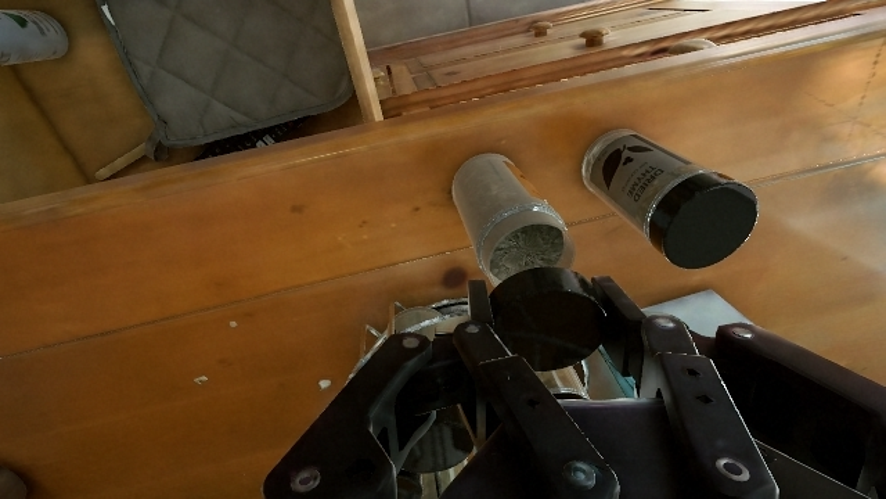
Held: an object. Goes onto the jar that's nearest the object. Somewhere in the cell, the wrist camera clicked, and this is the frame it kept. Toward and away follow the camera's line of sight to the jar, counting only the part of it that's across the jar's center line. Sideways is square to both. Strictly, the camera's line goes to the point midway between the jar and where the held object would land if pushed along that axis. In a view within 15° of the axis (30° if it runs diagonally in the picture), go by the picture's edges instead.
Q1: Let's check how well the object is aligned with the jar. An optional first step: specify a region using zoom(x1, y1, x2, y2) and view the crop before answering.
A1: zoom(410, 160, 640, 390)
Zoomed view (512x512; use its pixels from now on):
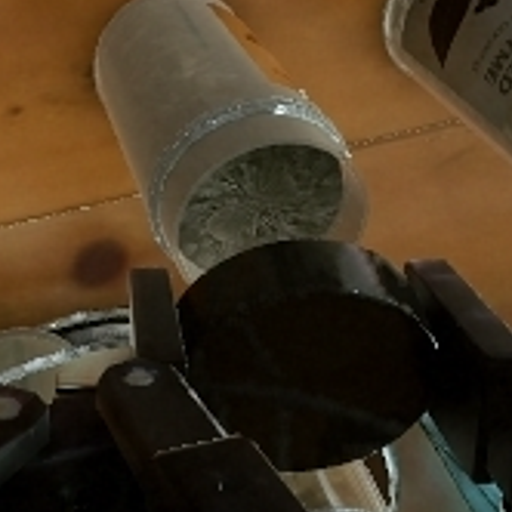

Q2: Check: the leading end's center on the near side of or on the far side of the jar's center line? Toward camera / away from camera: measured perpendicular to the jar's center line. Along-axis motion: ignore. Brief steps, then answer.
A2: Leading end at (291, 335), jar at (271, 228)
Gap along the axis ≈ 26.0 mm
Pushed straight on, it lands at (246, 252)
Its miss has a component of 9.3 px to the far side
Scale that way ≈ 3.98 px/mm
Offset = 9.3 / 3.98 = 2.3 mm
Answer: Far side

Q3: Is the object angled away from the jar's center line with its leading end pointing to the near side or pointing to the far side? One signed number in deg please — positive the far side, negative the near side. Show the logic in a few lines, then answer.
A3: Leading end at (291, 335)
10 mm back along its center line: (302, 378)
If it were straight, that would be at (312, 374)
The difference has a component of 0.1 px to the far side
At about 4.27 px/mm, that's 0.1 / 4.27 = 0.0 mm
Its tail end leans asin(0.0 / 10) = 0° that way
Answer: 0

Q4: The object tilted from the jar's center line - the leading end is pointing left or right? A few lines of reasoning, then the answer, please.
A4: Leading end at (291, 335)
10 mm back along its center line: (302, 378)
If it were straight, that would be at (312, 374)
The difference has a component of 10.9 px left
At about 6.07 px/mm, that's 10.9 / 6.07 = 1.8 mm
Its tail end leans asin(1.8 / 10) = 10° that way, so its leading end points right
Answer: Right

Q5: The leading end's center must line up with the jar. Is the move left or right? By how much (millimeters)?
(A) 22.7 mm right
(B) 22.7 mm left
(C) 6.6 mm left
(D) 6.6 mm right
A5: D

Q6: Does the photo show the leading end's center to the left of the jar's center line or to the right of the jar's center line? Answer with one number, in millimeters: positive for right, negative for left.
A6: -6.6

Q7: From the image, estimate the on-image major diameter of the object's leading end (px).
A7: 257 px

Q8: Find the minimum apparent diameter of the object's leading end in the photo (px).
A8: 179 px

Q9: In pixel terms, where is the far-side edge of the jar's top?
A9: (308, 295)

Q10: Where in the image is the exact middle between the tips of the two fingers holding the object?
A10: (281, 311)

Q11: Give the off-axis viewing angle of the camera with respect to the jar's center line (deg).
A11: 38 deg
